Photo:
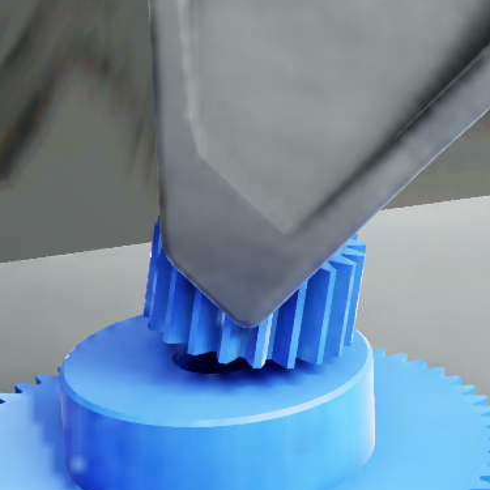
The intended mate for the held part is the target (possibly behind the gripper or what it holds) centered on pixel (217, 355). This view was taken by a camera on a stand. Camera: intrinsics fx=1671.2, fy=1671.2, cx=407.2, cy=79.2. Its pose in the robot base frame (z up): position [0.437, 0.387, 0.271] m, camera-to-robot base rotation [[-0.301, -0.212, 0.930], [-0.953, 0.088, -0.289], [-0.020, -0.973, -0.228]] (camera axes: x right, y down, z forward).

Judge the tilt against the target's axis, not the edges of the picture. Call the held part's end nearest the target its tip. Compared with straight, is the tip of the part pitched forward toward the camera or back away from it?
The tip is pitched back away from the camera.
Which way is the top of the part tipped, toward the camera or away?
toward
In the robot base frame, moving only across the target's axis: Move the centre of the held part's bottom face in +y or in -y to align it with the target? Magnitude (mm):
+y, 3.2 mm
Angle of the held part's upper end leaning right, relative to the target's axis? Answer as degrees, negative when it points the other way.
10
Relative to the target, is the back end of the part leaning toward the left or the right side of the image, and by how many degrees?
Toward the right side, 10 degrees
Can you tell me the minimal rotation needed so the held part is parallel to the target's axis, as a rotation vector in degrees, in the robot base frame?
[-10, 3, 0]
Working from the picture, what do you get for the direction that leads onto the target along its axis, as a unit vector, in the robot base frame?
[0.00, 0.00, -1.00]
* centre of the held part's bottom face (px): (248, 323)
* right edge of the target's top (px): (372, 345)
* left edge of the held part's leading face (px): (143, 313)
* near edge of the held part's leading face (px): (251, 367)
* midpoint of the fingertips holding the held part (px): (227, 252)
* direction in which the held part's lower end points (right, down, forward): [-0.16, 0.96, 0.23]
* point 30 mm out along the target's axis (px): (203, 84)
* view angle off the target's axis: 68°
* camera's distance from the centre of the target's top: 18.4 cm
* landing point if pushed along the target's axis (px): (250, 357)
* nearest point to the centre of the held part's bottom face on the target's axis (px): (215, 322)
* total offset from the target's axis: 3.7 mm
